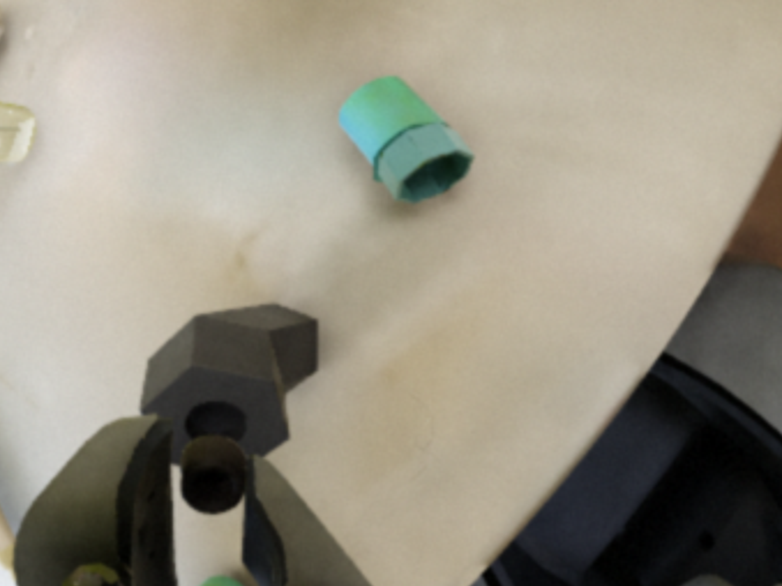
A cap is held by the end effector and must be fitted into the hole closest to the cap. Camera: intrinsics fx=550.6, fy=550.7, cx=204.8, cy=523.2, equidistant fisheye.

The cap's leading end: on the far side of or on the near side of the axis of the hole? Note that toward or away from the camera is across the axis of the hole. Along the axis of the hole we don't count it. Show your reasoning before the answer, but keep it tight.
Leading end at (213, 463), hole at (216, 425)
Gap along the axis ≈ 17.9 mm
Pushed straight in, it lands at (214, 415)
Its miss has a component of 9.4 px to the near side
Scale that way ≈ 2.78 px/mm
Offset = 9.4 / 2.78 = 3.4 mm
Final answer: Near side
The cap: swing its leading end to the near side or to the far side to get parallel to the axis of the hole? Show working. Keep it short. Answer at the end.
If it were straight, the cap would be seen about 45° from end-on
It's seen about 33° from end-on
Its tail end leans 45 - 33 = 12° to the near side, so its leading end points to the far side
Final answer: Near side
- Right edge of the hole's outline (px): (247, 426)
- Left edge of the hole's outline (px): (184, 424)
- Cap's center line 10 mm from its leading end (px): (212, 486)
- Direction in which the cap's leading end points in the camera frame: [0.03, -0.63, 0.78]
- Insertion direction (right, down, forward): [0.03, -0.78, 0.62]
